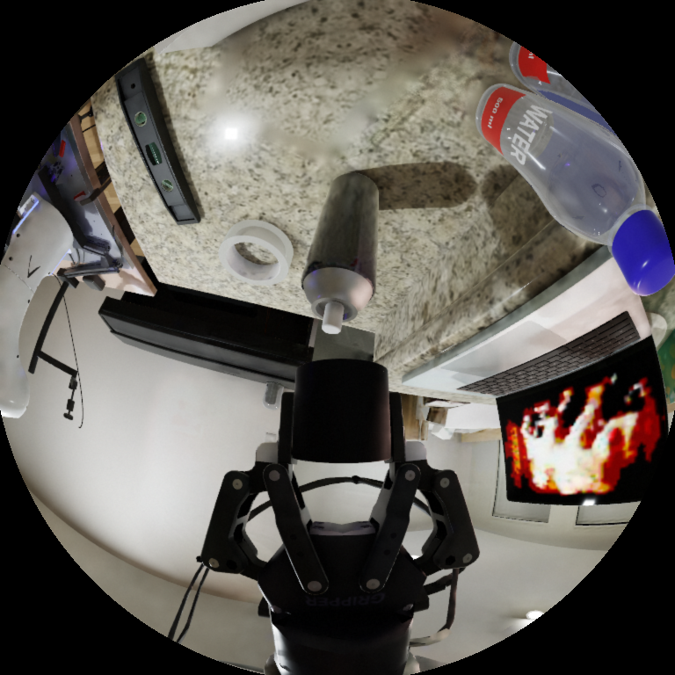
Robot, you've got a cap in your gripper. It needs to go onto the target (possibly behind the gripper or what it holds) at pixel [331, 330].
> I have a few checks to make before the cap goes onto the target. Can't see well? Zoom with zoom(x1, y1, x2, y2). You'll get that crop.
zoom(270, 290, 440, 460)
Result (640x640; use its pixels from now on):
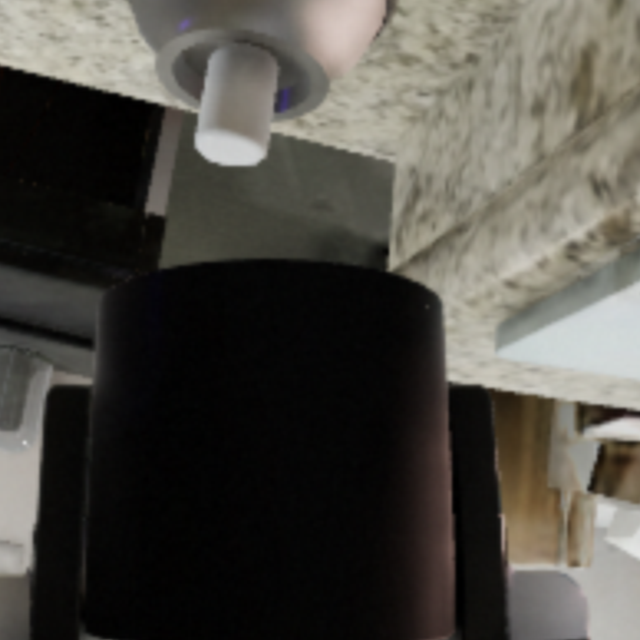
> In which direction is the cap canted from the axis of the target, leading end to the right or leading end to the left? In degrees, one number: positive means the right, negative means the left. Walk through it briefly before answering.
Leading end at (270, 315)
30 mm back along its center line: (268, 519)
If it were straight, that would be at (244, 517)
The difference has a component of 24.1 px to the right
At about 7.11 px/mm, that's 24.1 / 7.11 = 3.4 mm
Its tail end leans asin(3.4 / 30) = 7° that way, so its leading end points to the left
Answer: -7
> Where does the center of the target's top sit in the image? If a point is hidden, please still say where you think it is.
(230, 152)
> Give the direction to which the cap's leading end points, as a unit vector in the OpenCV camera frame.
[0.02, -0.91, 0.42]
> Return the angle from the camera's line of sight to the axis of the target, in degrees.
64
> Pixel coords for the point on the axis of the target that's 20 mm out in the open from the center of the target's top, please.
(212, 268)
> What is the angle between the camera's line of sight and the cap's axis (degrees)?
74
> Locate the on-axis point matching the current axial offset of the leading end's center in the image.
(205, 311)
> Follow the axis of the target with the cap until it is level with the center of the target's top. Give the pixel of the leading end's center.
(290, 154)
